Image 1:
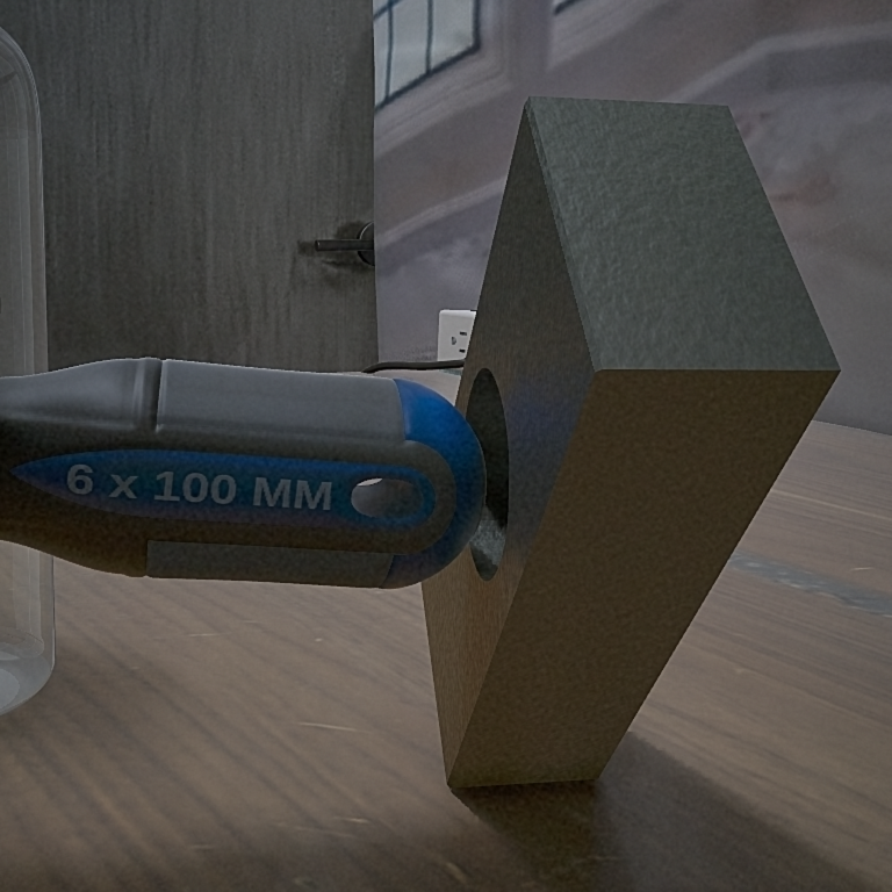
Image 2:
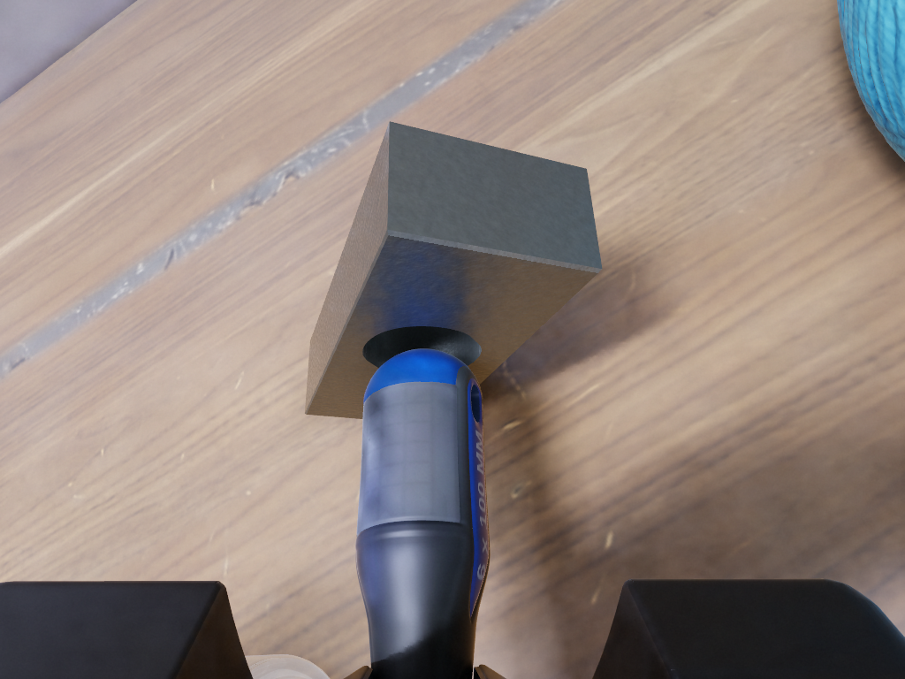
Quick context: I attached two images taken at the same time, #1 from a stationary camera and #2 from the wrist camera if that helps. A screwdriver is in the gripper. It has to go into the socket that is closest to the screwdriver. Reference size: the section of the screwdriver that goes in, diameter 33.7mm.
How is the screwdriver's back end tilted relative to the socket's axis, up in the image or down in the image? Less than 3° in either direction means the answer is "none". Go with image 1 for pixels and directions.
Up
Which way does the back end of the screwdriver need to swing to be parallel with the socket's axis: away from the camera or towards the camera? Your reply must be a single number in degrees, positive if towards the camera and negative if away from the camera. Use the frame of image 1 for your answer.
-3
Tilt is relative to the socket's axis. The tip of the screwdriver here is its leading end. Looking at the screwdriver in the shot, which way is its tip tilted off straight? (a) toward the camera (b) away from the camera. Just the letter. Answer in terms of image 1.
b
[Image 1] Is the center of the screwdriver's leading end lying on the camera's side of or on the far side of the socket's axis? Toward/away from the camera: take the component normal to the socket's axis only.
Far side
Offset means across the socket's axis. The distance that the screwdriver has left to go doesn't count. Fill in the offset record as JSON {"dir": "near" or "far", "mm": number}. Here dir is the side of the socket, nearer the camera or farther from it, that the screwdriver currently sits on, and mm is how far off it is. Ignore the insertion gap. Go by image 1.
{"dir": "far", "mm": 1.4}
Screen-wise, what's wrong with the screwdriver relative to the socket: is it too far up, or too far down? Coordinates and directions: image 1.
It's too far down on the screen.
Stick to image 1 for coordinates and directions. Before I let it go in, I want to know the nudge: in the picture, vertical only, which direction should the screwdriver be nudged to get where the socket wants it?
Up
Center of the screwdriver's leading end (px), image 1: (478, 489)
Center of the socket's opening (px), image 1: (484, 474)
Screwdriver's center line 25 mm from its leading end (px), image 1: (328, 479)
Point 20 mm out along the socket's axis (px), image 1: (362, 476)
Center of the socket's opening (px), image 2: (422, 352)
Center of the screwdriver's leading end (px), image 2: (423, 358)
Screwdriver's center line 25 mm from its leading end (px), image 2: (423, 437)
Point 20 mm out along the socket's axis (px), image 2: (422, 417)
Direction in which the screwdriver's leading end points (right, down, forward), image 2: [-0.03, -0.86, 0.51]
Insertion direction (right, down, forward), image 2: [-0.03, -0.90, 0.43]
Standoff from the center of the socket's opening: 0.6 mm
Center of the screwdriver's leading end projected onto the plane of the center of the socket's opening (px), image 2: (423, 356)
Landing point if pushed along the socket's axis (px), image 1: (482, 489)
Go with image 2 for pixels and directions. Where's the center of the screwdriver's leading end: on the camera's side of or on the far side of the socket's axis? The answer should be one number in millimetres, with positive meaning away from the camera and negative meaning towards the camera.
2.8
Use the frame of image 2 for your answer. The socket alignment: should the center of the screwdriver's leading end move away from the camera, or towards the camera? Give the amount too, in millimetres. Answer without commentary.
2.8 mm towards
